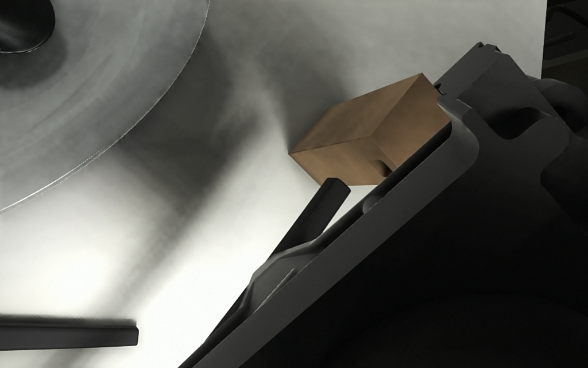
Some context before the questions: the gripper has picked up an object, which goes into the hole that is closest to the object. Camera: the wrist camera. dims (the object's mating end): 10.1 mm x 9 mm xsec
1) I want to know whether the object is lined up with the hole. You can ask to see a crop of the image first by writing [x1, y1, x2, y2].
[280, 120, 430, 270]
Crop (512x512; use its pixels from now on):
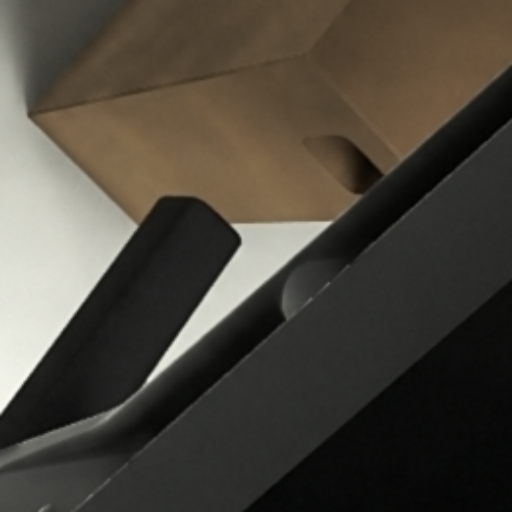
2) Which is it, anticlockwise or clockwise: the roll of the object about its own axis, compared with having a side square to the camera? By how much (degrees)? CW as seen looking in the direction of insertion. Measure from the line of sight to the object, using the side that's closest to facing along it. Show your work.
Across its leading end, its midline runs from [179, 191] to [228, 239]
Square to the camera, that would run from [173, 193] to [234, 238]
So it's rolled about 26° clockwise
Final answer: Clockwise, 26°
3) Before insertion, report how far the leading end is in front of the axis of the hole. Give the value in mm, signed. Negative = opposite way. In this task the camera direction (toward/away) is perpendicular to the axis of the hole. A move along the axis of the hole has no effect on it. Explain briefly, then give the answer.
Leading end at [203, 216], hole at [348, 165]
Gap along the axis ≈ 15.6 mm
Pushed straight in, it lands at [282, 119]
Its miss has a component of 4.8 px away from the viewer
Scale that way ≈ 3.18 px/mm
Offset = 4.8 / 3.18 = 1.5 mm
Final answer: -1.5
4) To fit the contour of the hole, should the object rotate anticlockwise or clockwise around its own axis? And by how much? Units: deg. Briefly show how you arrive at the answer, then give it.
Across its leading end, its midline runs from [179, 191] to [228, 239]
Matched to the hole, that would run from [177, 191] to [230, 239]
So it's rolled about 6° clockwise
Final answer: Anticlockwise, 6°
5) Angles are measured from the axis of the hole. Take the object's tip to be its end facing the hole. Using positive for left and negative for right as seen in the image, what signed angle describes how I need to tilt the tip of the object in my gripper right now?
-3°
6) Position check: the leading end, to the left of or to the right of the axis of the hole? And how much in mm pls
Left, 9.5 mm
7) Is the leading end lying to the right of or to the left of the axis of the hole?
Left
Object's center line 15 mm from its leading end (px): [131, 316]
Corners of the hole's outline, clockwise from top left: [296, 138], [344, 132], [402, 193], [351, 196]
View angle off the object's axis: 72°
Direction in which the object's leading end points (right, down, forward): [0.58, -0.77, 0.26]
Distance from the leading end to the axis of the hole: 9.6 mm
